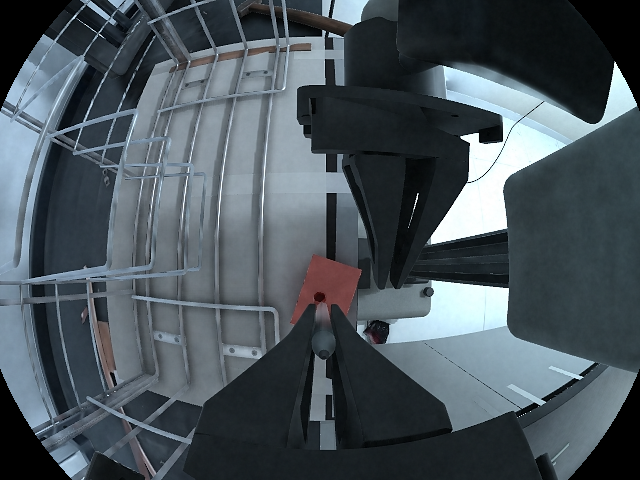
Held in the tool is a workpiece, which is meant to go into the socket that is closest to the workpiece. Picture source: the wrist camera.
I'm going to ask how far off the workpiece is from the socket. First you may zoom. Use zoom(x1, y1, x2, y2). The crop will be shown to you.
zoom(270, 250, 370, 350)
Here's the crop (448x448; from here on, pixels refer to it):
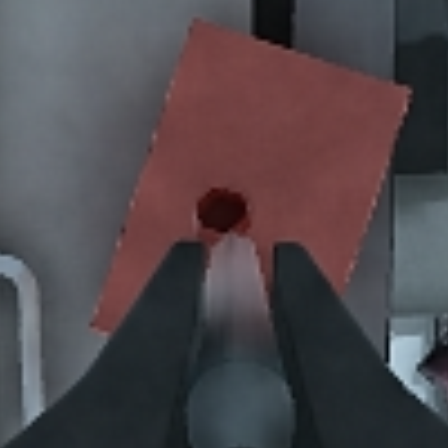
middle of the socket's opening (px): (221, 217)
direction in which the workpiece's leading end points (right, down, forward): [0.01, 0.17, 0.98]
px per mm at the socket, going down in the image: 5.1
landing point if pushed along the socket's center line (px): (233, 248)
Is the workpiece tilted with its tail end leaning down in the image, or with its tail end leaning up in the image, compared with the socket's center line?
up
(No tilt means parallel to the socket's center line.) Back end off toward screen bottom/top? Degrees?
Toward screen top, 4°
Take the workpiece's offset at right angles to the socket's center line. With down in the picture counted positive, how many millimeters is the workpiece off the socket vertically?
6.1 mm
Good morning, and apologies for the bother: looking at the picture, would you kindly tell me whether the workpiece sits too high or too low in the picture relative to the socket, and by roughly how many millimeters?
Too low, by 6.1 mm
